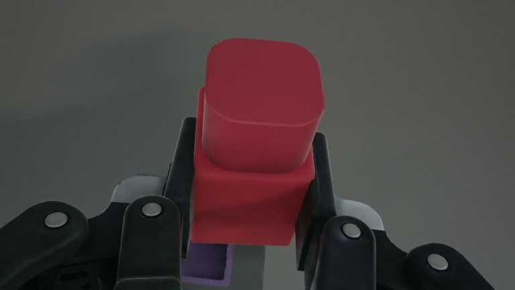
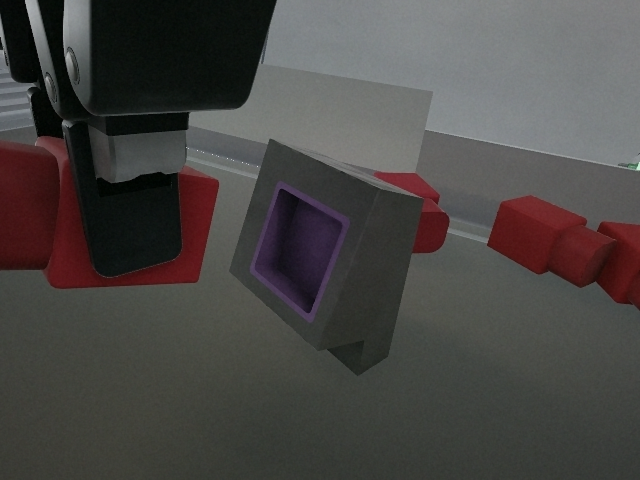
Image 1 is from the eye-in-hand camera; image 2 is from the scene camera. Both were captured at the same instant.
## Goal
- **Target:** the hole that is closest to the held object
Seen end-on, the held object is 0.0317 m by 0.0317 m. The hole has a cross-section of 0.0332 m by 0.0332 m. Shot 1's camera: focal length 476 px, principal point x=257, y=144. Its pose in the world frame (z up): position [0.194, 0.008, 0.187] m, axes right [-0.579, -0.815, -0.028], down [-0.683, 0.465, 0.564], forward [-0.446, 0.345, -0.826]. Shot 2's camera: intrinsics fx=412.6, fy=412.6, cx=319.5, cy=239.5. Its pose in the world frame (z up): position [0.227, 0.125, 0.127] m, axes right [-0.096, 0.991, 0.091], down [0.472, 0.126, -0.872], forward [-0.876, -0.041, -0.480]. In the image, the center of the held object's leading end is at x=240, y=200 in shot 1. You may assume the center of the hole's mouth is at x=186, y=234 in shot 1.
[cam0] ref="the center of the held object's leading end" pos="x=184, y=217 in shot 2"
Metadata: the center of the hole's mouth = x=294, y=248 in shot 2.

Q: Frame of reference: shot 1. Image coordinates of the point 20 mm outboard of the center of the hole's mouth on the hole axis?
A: x=186, y=209
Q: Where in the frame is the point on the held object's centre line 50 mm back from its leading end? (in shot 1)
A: x=261, y=99
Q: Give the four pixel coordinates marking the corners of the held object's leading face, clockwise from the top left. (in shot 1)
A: x=195, y=158, x=285, y=164, x=290, y=246, x=189, y=243
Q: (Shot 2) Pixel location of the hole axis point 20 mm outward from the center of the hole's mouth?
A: x=247, y=247
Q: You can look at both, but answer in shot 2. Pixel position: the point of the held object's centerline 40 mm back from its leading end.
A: x=32, y=205
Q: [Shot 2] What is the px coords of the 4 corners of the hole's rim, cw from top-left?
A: x=280, y=187, x=343, y=223, x=309, y=315, x=253, y=268
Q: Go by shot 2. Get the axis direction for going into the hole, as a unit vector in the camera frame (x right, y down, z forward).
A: [0.68, 0.04, 0.74]
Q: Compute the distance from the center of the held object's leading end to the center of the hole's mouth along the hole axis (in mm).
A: 32.7 mm
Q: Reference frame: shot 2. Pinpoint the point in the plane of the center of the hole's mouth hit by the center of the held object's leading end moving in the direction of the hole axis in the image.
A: x=264, y=224
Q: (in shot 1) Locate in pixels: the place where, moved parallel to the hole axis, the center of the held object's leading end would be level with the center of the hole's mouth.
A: x=233, y=242
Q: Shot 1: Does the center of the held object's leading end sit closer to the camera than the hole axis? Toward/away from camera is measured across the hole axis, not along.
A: yes
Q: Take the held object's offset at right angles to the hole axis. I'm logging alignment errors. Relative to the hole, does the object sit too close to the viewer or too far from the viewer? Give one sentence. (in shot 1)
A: It sits too close to the viewer.
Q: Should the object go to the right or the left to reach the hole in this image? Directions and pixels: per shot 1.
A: The left
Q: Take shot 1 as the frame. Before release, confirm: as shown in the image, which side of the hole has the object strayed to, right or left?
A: Right
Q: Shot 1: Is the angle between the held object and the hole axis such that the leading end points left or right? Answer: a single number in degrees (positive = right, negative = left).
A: -1
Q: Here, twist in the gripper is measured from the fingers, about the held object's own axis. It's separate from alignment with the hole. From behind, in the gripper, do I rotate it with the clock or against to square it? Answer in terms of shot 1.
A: with
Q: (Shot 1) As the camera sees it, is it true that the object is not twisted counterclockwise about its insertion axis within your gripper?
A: No
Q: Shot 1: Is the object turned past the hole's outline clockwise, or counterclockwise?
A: counterclockwise
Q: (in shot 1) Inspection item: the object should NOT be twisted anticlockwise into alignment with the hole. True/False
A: True
